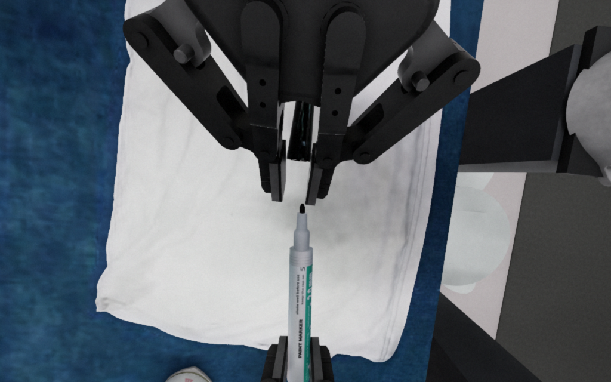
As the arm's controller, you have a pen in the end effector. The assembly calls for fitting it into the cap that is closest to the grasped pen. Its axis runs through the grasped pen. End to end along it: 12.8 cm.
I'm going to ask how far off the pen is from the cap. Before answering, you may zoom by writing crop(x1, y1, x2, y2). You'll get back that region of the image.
crop(230, 130, 360, 260)
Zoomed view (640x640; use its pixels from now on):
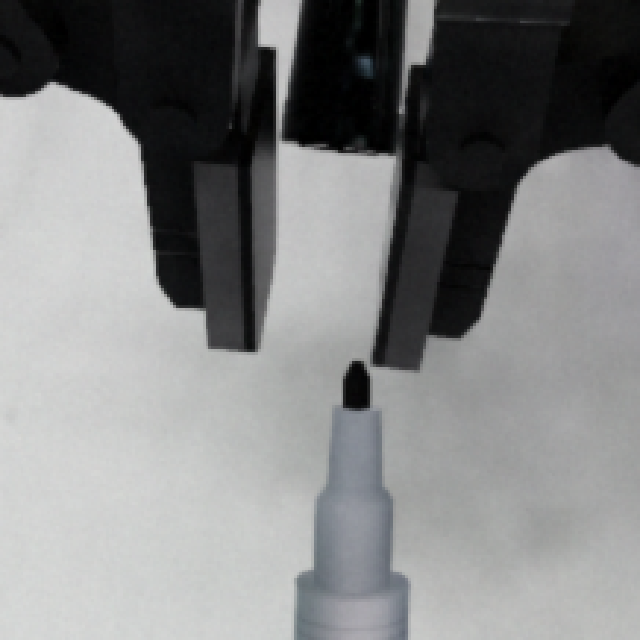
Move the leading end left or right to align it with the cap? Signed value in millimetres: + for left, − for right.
6.0
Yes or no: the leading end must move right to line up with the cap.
No
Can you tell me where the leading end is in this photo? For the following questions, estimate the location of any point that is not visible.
(357, 361)
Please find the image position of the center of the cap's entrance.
(338, 149)
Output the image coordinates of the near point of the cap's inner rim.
(337, 147)
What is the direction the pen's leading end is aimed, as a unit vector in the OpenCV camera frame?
[0.02, -1.00, -0.06]
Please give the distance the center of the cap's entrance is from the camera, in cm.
15.3 cm
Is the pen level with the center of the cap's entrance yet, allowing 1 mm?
No
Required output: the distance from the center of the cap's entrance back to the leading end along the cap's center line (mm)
29.0 mm
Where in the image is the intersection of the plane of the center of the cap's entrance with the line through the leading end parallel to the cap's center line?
(381, 154)
